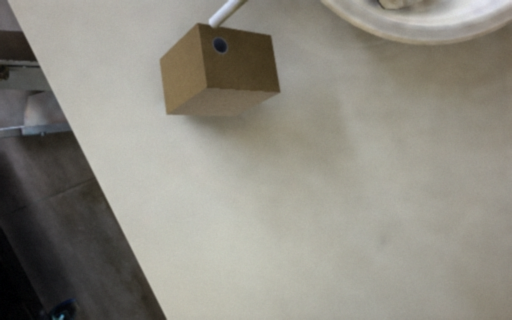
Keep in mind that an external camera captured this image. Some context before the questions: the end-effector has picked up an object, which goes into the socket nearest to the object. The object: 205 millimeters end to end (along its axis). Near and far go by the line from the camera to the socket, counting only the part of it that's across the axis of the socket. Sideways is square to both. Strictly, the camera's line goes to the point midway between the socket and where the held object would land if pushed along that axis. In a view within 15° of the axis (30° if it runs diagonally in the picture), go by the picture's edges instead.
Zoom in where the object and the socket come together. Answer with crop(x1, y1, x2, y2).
crop(140, 0, 240, 100)
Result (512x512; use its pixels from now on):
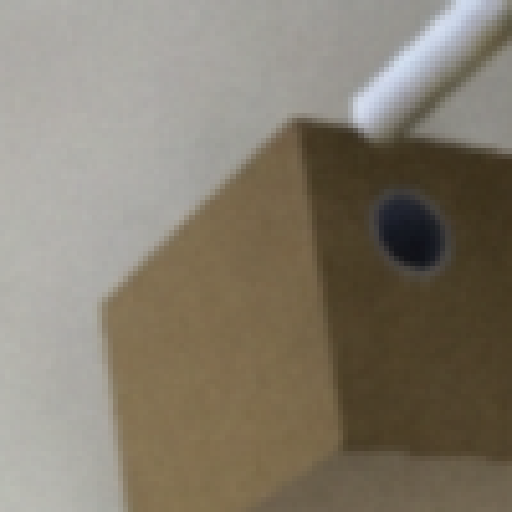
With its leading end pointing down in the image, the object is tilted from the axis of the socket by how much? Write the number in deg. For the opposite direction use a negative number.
0
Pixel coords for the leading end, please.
[376, 120]
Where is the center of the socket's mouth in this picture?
[411, 232]
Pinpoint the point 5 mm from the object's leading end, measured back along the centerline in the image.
[412, 87]
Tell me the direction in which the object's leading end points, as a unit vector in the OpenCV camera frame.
[-0.62, 0.26, 0.74]
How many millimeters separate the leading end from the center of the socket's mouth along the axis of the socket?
4.9 mm
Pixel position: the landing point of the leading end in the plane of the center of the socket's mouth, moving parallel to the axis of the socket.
[345, 148]
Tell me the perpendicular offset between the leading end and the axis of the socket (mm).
8.1
